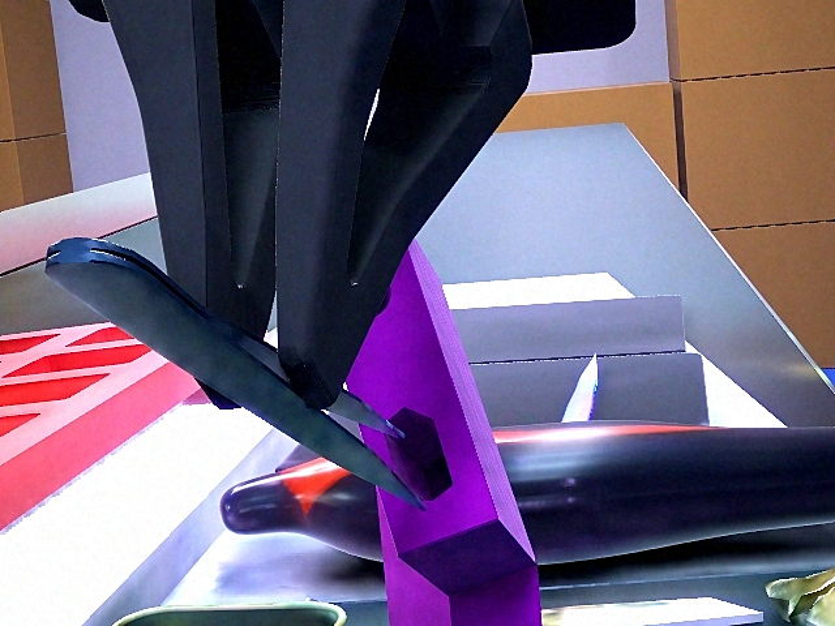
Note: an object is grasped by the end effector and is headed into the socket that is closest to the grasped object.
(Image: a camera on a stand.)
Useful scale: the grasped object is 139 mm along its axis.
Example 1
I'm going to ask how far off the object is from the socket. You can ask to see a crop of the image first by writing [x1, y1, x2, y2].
[270, 320, 560, 610]
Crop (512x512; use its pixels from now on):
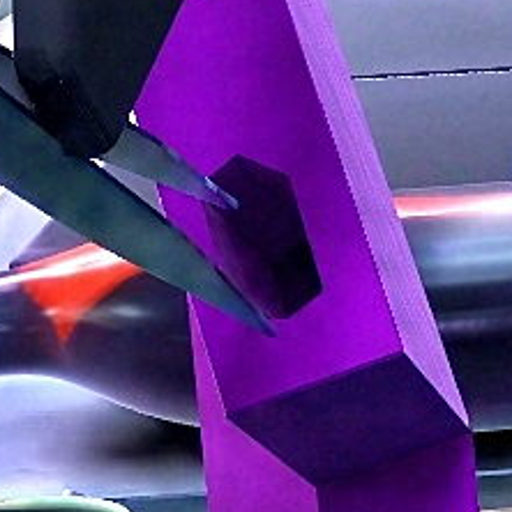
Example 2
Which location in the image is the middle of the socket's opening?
(259,236)
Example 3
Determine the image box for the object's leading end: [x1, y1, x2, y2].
[229, 201, 281, 337]
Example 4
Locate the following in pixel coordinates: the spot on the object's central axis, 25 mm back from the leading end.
(194,231)
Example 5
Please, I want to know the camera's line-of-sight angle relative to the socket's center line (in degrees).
20
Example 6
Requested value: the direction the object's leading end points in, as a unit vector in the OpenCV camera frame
[0.21, 0.24, 0.95]
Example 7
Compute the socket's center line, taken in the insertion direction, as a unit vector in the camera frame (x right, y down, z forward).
[0.23, 0.33, 0.92]
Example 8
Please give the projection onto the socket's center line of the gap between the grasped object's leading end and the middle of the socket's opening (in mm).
10
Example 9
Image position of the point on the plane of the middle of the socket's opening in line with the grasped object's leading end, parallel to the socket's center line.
(277,292)
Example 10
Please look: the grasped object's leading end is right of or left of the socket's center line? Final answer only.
right
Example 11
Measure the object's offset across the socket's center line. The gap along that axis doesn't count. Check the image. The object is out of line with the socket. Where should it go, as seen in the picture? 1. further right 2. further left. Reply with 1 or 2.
2
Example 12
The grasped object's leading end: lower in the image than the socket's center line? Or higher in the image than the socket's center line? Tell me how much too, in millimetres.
6 mm lower
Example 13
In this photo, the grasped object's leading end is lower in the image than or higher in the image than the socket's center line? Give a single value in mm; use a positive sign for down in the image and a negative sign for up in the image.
+6
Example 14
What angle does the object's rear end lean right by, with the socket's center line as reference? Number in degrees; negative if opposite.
+1
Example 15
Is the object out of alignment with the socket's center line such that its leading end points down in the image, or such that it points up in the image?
up
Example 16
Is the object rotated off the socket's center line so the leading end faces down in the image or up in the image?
up
